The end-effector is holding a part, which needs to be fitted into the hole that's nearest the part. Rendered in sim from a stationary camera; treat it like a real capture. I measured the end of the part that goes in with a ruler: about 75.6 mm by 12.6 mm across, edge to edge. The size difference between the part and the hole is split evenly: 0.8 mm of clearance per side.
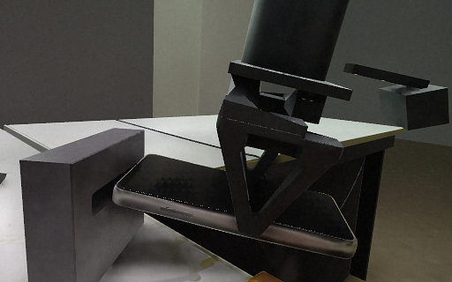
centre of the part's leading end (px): (130, 174)
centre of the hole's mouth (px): (118, 185)
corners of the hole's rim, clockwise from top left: (91, 194), (138, 161), (138, 178), (92, 217)
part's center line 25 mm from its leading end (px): (162, 181)
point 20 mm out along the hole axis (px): (146, 187)
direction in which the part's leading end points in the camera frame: [-0.97, -0.22, 0.01]
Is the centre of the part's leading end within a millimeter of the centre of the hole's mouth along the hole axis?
yes
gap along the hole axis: 1 mm
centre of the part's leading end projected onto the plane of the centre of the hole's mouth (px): (129, 174)
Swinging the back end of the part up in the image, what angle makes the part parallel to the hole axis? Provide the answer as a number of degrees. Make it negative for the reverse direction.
9
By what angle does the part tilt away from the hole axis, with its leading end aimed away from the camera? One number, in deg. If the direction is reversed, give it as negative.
-4
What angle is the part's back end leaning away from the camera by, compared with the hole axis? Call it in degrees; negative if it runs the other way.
4
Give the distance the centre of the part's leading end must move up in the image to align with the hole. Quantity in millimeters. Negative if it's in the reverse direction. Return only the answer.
-8
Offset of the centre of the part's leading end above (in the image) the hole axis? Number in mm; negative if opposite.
8
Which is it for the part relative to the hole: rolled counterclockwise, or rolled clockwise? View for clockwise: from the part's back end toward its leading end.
counterclockwise
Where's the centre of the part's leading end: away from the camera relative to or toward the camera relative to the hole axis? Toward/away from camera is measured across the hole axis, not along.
away
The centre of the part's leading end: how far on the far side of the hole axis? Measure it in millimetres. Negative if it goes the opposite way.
18
